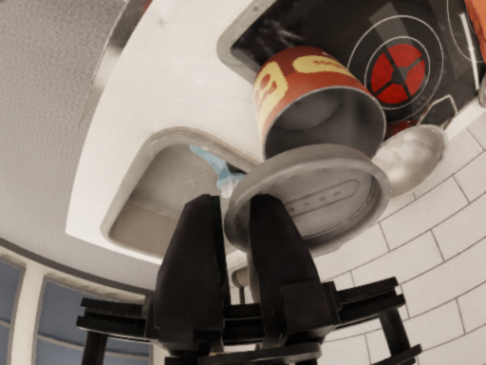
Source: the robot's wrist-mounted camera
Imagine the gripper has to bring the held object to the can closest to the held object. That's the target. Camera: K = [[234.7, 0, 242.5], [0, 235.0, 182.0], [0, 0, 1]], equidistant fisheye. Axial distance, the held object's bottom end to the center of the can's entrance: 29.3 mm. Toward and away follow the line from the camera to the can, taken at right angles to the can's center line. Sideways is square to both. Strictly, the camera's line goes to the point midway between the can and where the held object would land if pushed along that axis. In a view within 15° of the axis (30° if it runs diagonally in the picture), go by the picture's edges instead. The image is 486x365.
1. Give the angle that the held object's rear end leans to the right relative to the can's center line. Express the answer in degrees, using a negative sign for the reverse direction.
1
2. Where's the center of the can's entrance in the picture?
(328, 145)
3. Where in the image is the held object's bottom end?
(305, 201)
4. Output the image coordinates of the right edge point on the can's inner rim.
(384, 123)
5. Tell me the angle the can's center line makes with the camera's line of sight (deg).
47
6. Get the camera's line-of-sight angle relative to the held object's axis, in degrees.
57
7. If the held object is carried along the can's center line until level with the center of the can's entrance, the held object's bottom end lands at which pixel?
(291, 151)
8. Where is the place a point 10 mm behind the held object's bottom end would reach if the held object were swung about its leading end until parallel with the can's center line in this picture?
(311, 223)
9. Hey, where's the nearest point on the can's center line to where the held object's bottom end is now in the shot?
(349, 193)
